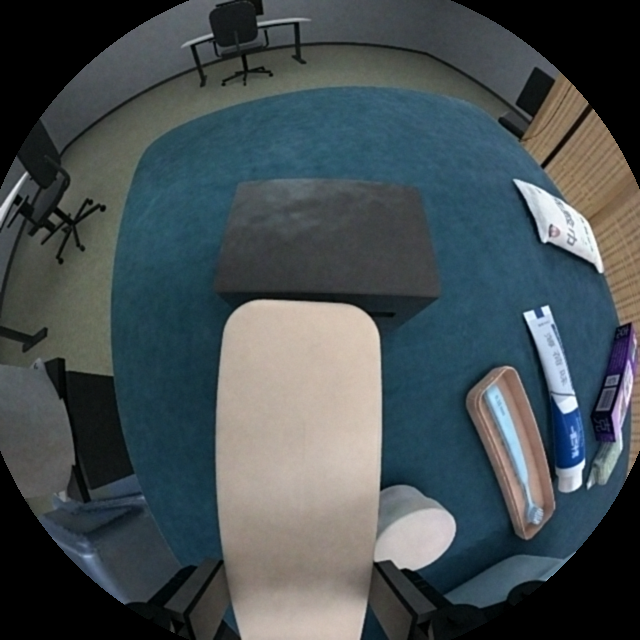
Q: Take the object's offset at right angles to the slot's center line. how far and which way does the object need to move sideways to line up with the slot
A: 11.9 mm right

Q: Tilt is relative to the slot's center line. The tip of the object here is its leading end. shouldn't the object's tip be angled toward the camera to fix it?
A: yes

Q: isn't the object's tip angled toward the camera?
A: no

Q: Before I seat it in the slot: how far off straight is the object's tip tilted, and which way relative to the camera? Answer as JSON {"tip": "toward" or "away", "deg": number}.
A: {"tip": "away", "deg": 4}

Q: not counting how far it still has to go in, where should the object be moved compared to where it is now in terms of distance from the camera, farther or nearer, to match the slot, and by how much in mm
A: farther, 20.6 mm

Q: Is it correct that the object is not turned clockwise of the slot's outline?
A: No

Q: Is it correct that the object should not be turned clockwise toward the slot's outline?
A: Yes
